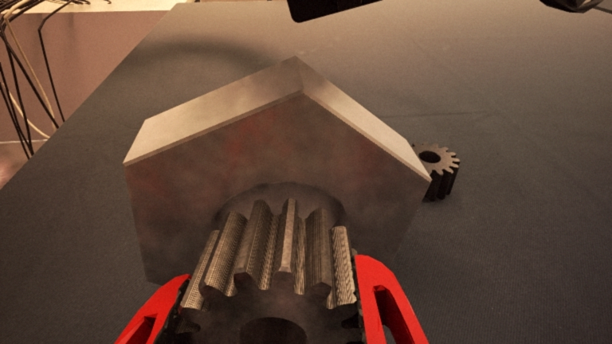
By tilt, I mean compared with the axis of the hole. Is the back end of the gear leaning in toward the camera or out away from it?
toward

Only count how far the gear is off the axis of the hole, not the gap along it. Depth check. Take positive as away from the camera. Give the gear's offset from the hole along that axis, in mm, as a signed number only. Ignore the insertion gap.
-3.6

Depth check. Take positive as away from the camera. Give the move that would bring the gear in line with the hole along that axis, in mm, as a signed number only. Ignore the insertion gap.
+3.6

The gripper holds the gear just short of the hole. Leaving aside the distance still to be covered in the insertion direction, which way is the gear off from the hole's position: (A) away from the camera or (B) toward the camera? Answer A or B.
B

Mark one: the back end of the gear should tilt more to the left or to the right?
right

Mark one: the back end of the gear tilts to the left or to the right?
left
